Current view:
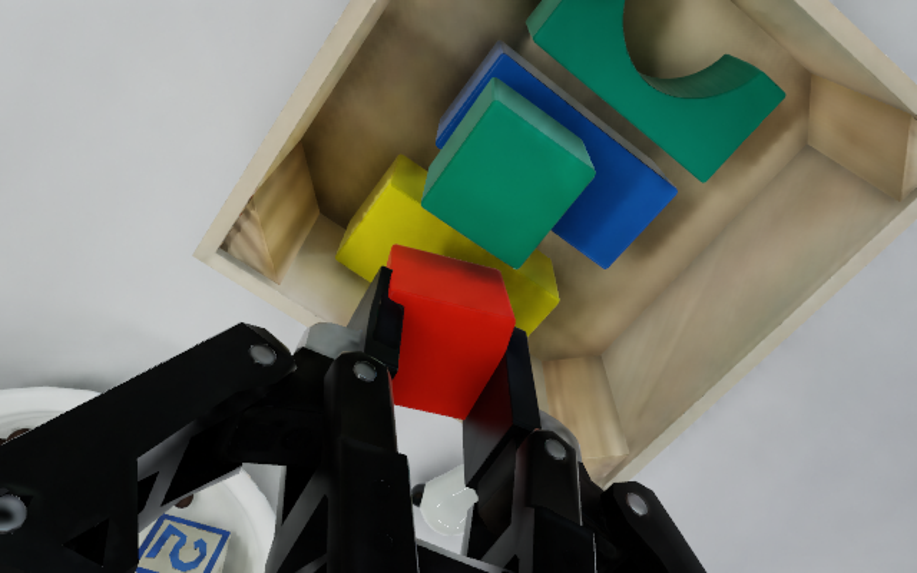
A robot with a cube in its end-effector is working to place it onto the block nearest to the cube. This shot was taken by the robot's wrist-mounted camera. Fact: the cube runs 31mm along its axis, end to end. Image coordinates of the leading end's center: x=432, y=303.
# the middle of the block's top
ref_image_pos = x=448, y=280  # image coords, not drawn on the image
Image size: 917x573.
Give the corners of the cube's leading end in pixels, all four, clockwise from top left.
x=392, y=241, x=501, y=268, x=470, y=360, x=366, y=337

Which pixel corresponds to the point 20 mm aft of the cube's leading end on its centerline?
x=435, y=338

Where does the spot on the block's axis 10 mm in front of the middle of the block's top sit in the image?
x=446, y=296

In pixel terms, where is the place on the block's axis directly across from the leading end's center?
x=445, y=309

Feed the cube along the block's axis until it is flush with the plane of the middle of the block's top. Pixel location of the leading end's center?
x=436, y=274

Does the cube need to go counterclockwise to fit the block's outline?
No

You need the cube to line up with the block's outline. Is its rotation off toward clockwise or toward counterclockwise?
It's off toward counterclockwise.

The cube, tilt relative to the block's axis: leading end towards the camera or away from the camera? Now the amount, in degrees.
3 deg away

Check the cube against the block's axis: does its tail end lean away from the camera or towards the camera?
towards

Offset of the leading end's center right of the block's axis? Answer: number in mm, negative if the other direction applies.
-3.6

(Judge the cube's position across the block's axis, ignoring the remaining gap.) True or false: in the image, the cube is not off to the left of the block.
False

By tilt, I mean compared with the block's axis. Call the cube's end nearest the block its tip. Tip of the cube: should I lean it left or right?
Right.

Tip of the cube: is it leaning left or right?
Left.

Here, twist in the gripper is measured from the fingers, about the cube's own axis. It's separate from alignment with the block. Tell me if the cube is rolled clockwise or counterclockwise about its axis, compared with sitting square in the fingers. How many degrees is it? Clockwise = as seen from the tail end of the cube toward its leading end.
12 deg counterclockwise

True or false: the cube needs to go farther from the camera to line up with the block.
True

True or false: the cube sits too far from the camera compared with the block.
False
